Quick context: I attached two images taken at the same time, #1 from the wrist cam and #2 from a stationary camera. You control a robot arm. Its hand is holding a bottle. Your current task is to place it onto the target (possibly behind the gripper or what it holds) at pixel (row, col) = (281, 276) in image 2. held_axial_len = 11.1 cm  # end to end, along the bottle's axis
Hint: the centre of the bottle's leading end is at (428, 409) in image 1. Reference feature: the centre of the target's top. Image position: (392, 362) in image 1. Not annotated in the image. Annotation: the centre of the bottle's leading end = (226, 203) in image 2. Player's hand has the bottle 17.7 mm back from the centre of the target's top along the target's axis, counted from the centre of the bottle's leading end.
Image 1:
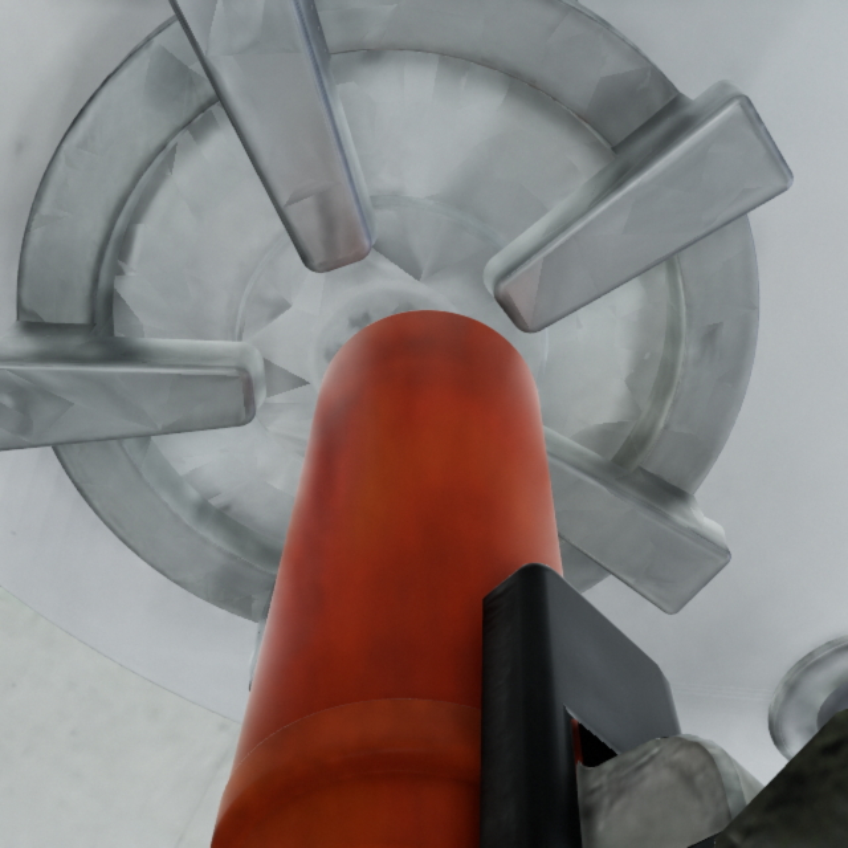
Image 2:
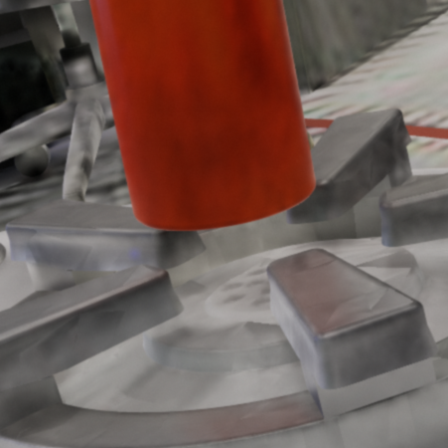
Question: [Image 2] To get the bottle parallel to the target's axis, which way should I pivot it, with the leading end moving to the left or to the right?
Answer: right
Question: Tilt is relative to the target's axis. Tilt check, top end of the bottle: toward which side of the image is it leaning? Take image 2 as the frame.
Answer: Right
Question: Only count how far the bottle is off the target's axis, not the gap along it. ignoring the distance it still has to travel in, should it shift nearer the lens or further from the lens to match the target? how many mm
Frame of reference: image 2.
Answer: nearer the lens, 1 mm
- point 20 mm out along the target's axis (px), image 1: (392, 413)
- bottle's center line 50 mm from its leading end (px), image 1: (412, 604)
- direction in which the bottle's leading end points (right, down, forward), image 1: [0.04, -0.48, 0.88]
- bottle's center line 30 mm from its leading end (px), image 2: (198, 50)
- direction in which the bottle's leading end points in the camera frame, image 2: [0.15, 0.94, 0.32]
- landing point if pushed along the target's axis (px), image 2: (248, 286)
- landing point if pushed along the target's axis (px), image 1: (425, 364)
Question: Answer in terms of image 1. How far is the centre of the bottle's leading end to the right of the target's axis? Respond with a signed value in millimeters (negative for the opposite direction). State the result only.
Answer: +6
